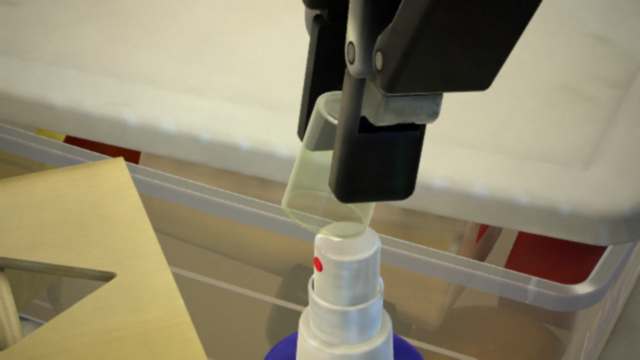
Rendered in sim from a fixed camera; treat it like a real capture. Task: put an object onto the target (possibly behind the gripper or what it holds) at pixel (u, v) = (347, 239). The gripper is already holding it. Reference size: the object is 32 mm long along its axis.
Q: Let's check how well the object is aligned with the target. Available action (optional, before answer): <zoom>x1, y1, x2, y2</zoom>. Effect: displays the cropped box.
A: <zoom>200, 150, 410, 360</zoom>
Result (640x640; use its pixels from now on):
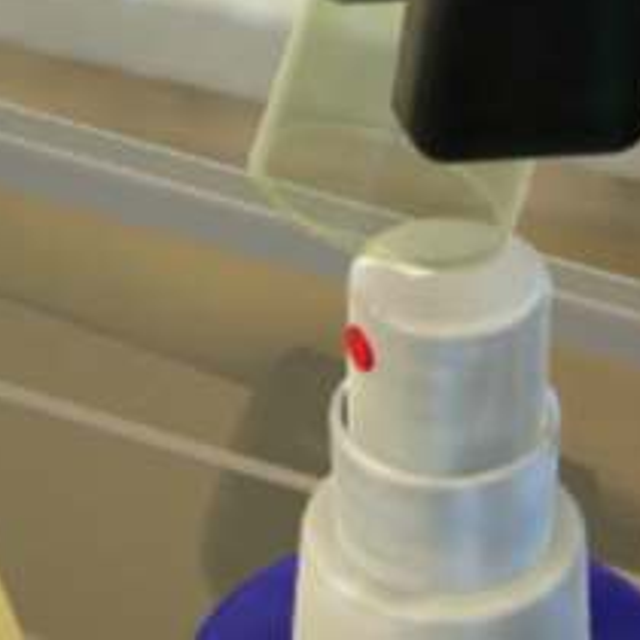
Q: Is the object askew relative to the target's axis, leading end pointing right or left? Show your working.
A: Leading end at (380, 199)
10 mm back along its center line: (411, 101)
If it were straight, that would be at (380, 108)
The difference has a component of 31.3 px right
At about 11.49 px/mm, that's 31.3 / 11.49 = 2.7 mm
Its top leans asin(2.7 / 10) = 16° that way, so its leading end points left
Answer: Left
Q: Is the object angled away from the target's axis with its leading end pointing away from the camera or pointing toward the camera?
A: Toward
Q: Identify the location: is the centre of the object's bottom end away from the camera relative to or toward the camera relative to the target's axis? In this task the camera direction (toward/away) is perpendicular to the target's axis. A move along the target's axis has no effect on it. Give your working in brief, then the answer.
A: Leading end at (380, 199), target at (450, 273)
Gap along the axis ≈ 12.5 mm
Pushed straight on, it lands at (379, 309)
Its miss has a component of 37.5 px toward the camera
Scale that way ≈ 7.0 px/mm
Offset = 37.5 / 7.0 = 5.4 mm
Answer: Toward
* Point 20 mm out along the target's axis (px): (452, 95)
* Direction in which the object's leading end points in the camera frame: [-0.28, 0.86, 0.44]
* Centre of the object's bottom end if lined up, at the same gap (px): (451, 162)
